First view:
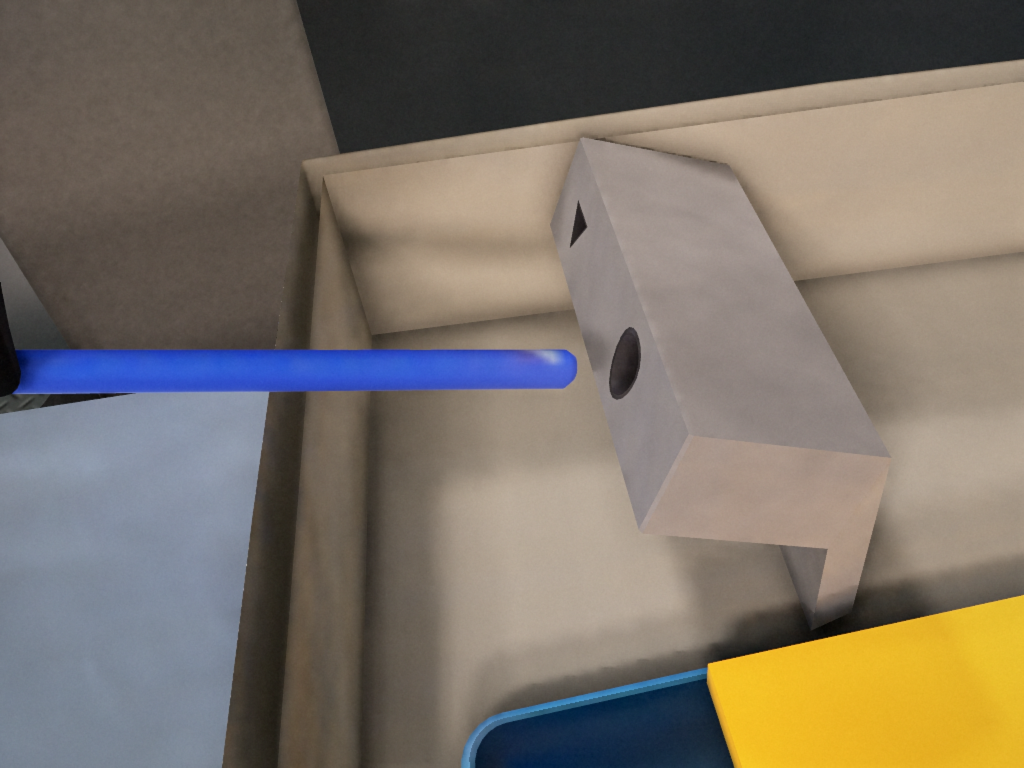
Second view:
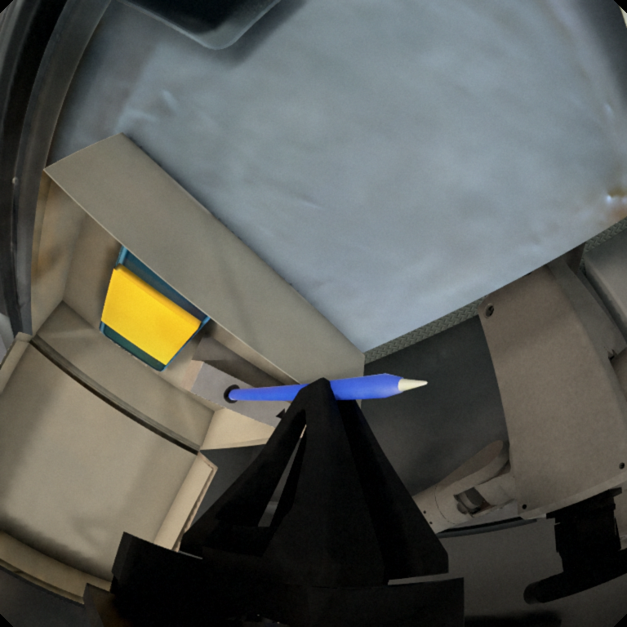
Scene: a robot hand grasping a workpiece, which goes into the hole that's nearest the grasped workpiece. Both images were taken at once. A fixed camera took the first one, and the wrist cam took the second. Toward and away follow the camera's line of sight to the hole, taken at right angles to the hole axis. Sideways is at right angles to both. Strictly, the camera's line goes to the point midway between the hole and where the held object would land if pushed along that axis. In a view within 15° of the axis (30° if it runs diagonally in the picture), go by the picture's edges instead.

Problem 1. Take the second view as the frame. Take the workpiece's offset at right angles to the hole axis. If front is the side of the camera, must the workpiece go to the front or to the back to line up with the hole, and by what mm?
To the back, 4 mm.
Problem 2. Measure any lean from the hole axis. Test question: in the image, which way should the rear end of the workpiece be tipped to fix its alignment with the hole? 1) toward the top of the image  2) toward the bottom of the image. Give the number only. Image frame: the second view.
2
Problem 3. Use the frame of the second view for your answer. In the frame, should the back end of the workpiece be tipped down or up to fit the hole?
down
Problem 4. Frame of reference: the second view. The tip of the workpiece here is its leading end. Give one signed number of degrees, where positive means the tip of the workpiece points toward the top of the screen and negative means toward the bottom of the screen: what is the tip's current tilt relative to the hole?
-8
